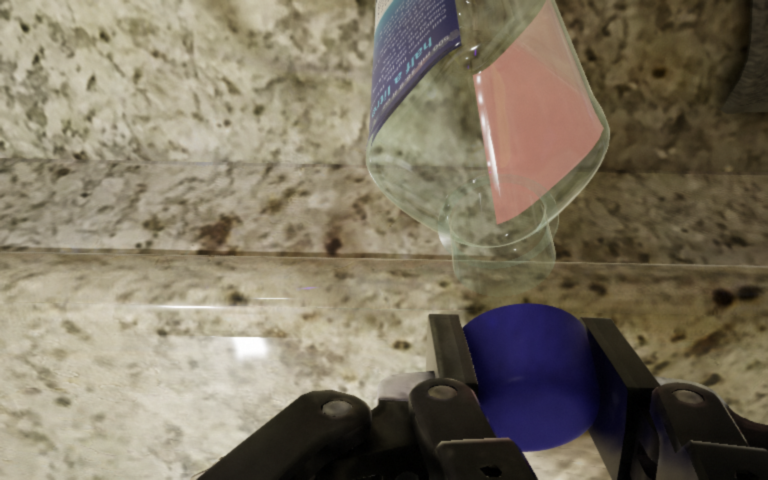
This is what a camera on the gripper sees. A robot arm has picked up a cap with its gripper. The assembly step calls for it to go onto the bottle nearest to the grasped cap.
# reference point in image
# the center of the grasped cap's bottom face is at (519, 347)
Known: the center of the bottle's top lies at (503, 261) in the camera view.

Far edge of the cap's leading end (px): (525, 386)
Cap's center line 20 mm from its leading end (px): (531, 421)
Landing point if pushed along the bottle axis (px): (508, 283)
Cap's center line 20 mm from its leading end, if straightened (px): (531, 420)

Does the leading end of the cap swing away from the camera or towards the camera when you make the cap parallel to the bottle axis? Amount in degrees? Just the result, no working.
Away, 1°

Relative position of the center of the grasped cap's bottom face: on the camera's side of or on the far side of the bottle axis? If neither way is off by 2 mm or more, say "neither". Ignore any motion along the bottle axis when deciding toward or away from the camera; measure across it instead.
Far side

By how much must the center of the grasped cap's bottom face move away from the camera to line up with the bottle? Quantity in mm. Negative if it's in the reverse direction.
-8.0
